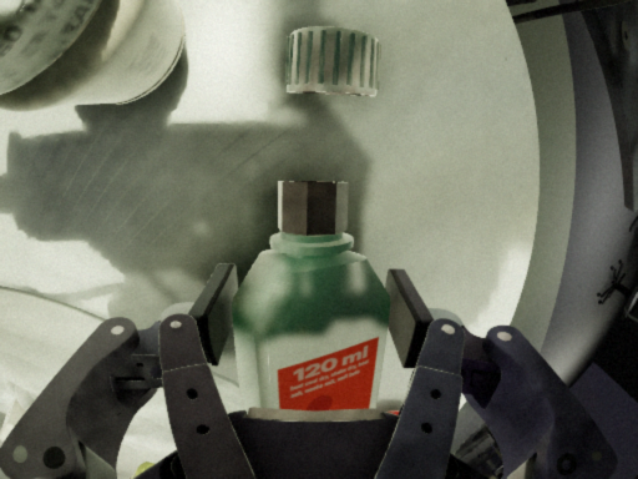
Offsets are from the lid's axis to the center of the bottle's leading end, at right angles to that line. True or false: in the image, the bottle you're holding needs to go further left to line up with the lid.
False
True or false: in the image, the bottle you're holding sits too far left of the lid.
True
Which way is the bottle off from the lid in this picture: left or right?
left
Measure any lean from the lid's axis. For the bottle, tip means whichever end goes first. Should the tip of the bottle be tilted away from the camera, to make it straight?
No
